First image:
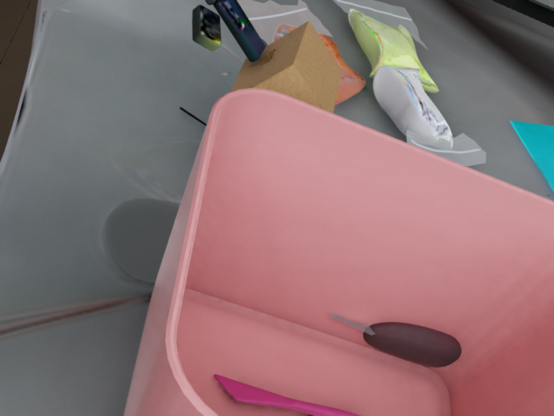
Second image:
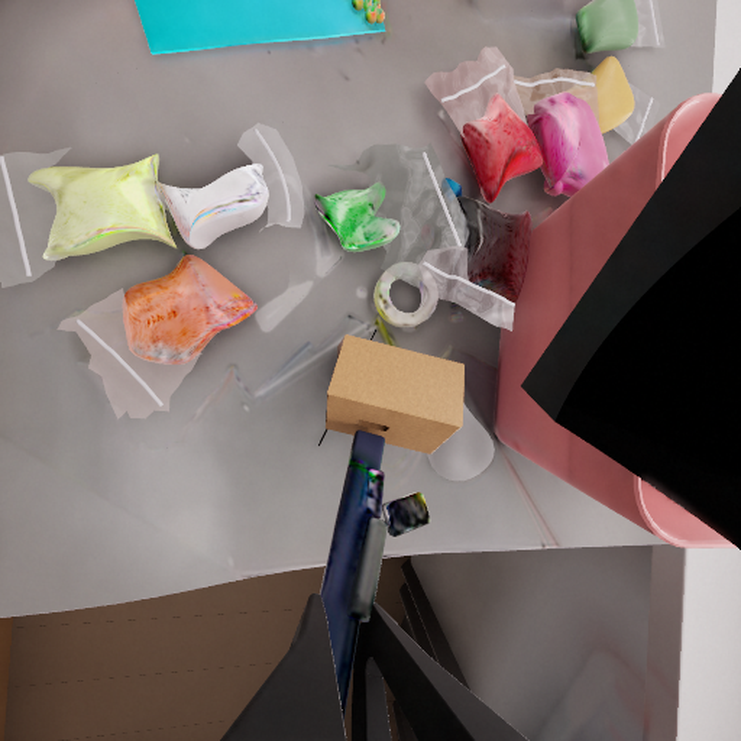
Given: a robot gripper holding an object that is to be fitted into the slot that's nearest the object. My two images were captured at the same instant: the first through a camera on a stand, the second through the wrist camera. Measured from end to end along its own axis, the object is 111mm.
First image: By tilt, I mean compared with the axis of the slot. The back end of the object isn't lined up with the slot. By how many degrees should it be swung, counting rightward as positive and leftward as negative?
-3°
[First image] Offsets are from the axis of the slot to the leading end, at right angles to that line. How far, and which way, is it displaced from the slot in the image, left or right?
3.0 mm left
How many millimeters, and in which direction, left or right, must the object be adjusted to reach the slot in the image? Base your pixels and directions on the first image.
3.0 mm, right
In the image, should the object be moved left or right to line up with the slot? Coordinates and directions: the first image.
Right
